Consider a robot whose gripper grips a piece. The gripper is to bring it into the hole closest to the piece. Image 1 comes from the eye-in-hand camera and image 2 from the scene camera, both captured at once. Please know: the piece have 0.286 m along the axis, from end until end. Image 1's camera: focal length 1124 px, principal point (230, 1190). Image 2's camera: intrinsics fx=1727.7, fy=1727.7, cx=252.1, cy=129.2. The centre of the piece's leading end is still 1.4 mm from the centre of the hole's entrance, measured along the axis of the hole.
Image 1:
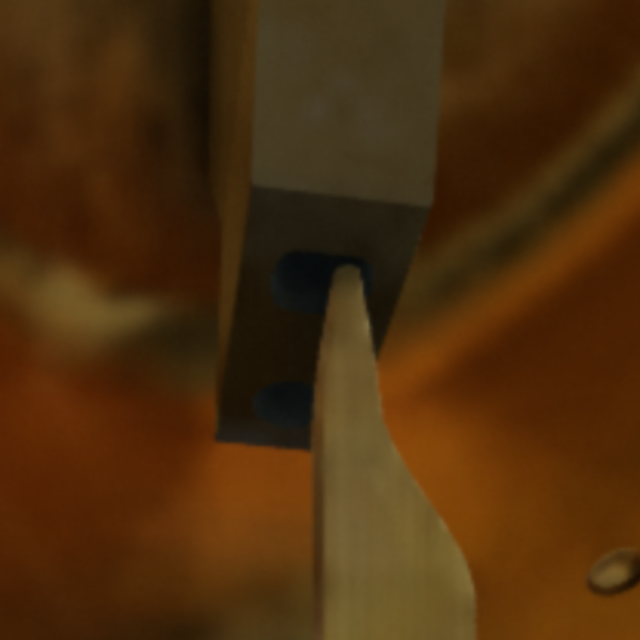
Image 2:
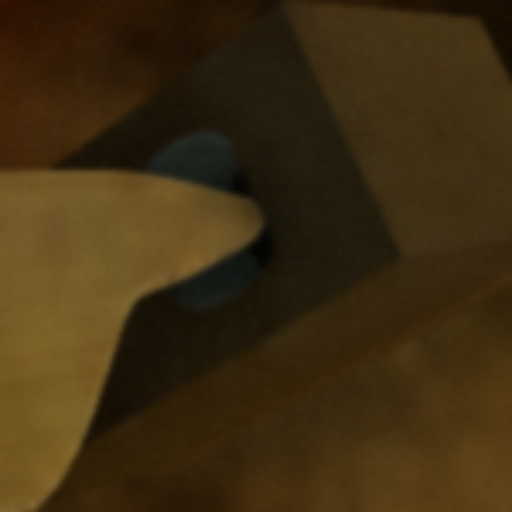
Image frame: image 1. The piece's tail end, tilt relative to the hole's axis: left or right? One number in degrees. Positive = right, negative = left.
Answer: +3

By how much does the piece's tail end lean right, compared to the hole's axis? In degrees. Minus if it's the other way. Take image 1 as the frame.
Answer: +3

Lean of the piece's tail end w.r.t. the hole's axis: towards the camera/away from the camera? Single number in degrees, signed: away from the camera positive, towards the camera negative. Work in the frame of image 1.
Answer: -5

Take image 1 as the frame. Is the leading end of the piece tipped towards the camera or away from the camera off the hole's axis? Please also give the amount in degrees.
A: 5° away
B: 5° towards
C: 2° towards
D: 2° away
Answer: A

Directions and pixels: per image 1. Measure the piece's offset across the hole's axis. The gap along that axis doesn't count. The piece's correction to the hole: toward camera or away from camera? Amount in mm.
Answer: Away from camera, 4 mm.

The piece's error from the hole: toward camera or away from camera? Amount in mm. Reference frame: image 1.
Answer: Toward camera, 4 mm.
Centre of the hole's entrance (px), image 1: (321, 284)
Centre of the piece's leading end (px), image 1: (345, 275)
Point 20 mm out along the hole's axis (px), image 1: (314, 434)
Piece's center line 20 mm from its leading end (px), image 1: (346, 422)
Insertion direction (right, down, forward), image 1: [0.05, -0.99, -0.10]
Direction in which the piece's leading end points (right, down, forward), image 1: [-0.01, -1.00, -0.01]
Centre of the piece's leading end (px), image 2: (238, 226)
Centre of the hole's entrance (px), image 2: (199, 220)
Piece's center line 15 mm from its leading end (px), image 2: (141, 236)
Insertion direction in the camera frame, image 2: [0.56, -0.01, 0.83]
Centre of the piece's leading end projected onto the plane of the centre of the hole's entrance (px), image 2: (248, 225)
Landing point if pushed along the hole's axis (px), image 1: (346, 264)

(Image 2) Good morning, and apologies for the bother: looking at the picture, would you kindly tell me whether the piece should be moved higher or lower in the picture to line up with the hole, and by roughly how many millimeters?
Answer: Higher, by 1 mm

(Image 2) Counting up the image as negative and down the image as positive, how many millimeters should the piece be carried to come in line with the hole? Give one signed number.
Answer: -1 mm

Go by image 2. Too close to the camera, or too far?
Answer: Too close.

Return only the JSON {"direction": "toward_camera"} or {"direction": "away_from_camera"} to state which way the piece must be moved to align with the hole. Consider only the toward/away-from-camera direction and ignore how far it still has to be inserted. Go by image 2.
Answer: {"direction": "away_from_camera"}
